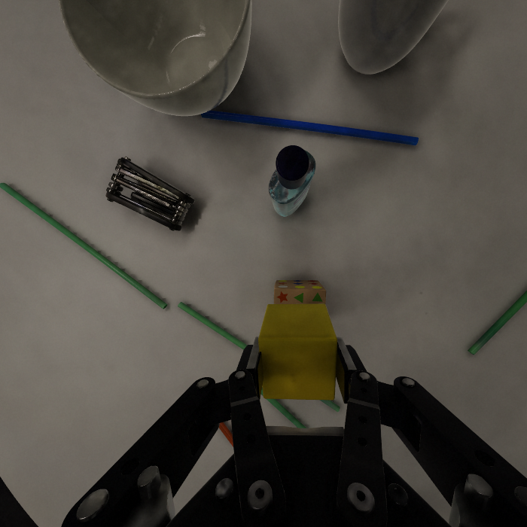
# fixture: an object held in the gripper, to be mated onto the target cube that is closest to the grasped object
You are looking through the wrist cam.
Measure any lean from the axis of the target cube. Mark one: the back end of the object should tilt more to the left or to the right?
right

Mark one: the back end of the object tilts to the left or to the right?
left

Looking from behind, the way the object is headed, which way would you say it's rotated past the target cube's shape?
Counterclockwise.

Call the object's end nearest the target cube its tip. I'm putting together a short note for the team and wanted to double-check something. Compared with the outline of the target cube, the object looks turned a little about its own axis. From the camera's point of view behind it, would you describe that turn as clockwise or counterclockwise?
Counterclockwise

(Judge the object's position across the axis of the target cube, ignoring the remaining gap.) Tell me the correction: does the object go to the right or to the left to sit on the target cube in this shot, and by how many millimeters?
To the right, 4 millimeters

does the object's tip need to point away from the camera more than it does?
yes

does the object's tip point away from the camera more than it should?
no
